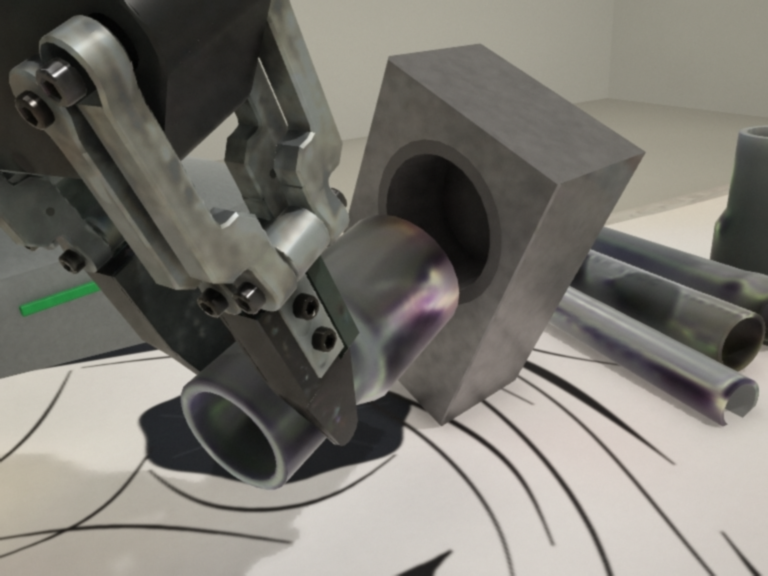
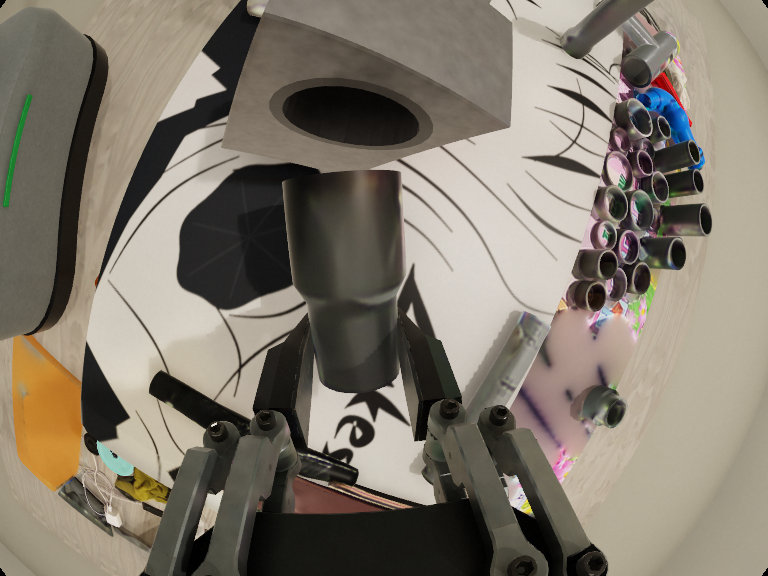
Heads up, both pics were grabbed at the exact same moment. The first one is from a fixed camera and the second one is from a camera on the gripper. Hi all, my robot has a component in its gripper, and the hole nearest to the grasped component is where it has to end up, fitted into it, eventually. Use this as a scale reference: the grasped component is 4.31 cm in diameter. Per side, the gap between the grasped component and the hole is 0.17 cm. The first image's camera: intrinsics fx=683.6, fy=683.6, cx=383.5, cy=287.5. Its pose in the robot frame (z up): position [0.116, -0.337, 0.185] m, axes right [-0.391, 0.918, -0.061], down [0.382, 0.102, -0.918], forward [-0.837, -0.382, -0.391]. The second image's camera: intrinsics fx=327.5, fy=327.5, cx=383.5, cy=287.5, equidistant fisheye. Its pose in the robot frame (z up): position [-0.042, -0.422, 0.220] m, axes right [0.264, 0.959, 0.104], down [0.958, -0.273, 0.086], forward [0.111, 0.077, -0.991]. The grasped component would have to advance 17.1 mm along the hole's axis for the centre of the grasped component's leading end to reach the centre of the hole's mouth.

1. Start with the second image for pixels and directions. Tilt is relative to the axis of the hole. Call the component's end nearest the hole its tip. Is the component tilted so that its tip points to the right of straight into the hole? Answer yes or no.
no

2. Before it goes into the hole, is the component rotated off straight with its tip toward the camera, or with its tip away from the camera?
It's rotated with its tip toward the camera.

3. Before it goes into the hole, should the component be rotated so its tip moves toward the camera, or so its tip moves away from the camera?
It should be rotated so its tip moves away from the camera.

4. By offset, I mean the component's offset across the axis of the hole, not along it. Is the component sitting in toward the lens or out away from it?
out

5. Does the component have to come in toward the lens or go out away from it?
in
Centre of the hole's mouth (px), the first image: [434, 224]
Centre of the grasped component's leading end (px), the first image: [399, 275]
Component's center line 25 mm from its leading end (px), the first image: [355, 317]
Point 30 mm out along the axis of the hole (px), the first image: [366, 249]
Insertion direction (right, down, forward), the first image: [0.74, -0.31, 0.61]
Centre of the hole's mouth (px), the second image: [350, 120]
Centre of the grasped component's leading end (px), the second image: [341, 176]
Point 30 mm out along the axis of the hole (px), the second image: [333, 205]
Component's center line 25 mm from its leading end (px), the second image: [346, 244]
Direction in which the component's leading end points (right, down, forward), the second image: [-0.06, -0.96, -0.27]
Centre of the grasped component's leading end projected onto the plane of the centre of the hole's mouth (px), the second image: [349, 134]
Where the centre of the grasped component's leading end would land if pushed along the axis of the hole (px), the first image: [435, 260]
